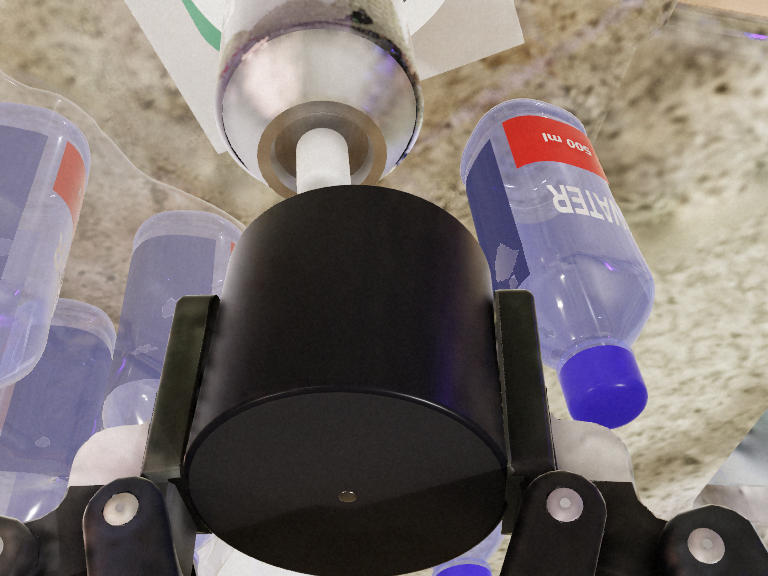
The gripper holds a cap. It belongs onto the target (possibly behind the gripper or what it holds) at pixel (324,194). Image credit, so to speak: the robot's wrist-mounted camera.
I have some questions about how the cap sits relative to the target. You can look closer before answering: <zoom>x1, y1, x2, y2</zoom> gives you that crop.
<zoom>200, 150, 570, 520</zoom>
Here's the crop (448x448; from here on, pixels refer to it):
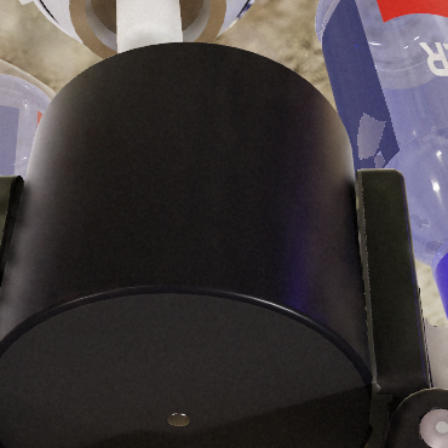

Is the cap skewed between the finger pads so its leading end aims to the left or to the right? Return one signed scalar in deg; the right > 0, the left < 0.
0.4

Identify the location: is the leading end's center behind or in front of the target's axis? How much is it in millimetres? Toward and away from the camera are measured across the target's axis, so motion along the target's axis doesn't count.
0.5 mm behind

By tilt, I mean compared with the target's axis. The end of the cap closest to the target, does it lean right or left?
It leans right.

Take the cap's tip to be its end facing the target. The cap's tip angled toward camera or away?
away

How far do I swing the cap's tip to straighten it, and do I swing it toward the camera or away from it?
1.6°, toward the camera

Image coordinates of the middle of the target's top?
[151, 53]

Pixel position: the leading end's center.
[192, 171]

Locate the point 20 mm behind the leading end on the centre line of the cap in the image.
[186, 263]

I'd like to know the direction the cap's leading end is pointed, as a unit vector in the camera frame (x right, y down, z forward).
[0.02, -0.67, 0.74]

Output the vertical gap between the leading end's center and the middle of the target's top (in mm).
30.9

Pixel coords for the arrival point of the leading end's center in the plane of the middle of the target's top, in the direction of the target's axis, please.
[181, 53]

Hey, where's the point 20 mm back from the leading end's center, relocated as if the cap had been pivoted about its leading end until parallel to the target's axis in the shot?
[201, 265]
